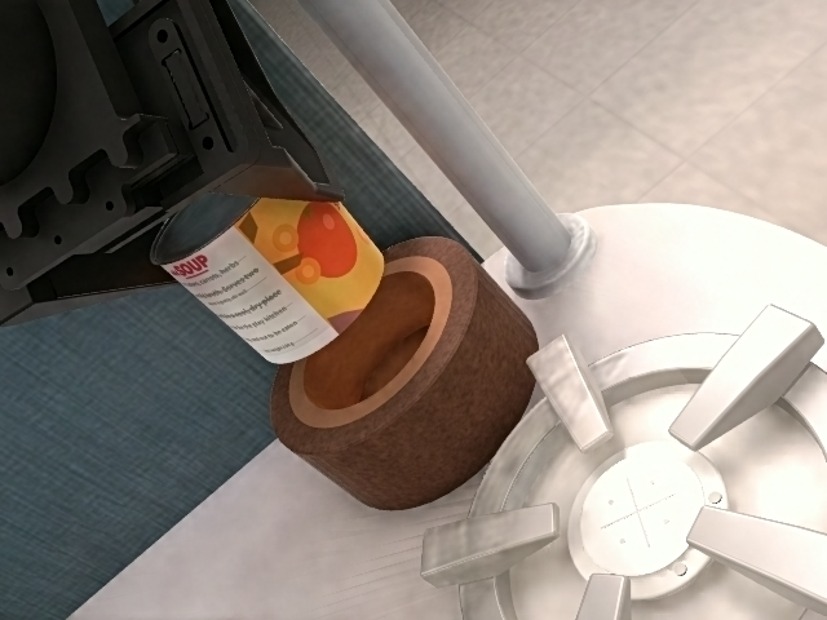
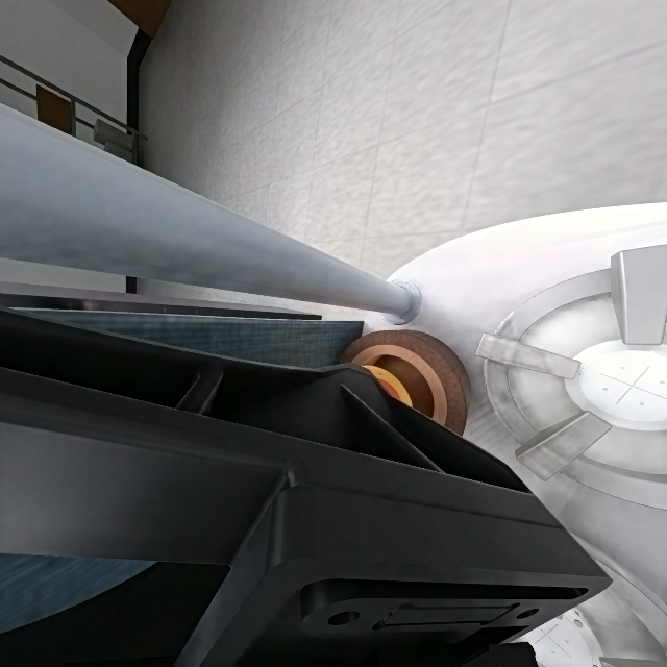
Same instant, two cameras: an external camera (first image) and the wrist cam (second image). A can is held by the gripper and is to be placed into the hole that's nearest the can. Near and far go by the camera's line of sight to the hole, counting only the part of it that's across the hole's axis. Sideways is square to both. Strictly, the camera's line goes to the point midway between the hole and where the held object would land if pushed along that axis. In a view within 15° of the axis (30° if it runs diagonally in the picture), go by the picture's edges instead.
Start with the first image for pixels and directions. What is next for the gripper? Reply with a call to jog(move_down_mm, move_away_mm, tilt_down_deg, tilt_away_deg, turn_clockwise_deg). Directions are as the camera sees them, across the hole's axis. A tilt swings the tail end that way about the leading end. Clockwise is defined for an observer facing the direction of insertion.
jog(-1.8, -2.7, 4, -2, 0)
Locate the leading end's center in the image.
(321, 302)
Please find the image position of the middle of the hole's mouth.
(366, 337)
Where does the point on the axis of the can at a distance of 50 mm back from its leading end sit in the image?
(230, 207)
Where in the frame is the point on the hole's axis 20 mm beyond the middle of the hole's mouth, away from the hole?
(333, 307)
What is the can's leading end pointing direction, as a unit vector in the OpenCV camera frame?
[0.57, 0.65, 0.50]
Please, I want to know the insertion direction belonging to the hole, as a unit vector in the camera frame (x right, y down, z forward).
[0.60, 0.59, 0.53]
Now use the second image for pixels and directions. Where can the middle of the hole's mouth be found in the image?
(387, 397)
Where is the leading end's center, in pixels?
(370, 408)
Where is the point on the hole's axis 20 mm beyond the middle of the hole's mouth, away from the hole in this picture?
(376, 405)
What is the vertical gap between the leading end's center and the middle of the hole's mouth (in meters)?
0.0237 m
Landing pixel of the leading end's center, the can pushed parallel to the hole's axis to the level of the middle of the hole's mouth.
(384, 399)
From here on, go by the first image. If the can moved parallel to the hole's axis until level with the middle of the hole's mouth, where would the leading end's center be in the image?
(361, 338)
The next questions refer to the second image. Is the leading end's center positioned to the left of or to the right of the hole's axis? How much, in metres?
Left, 0.0025 m
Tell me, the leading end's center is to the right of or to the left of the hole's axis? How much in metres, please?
Left, 0.0025 m
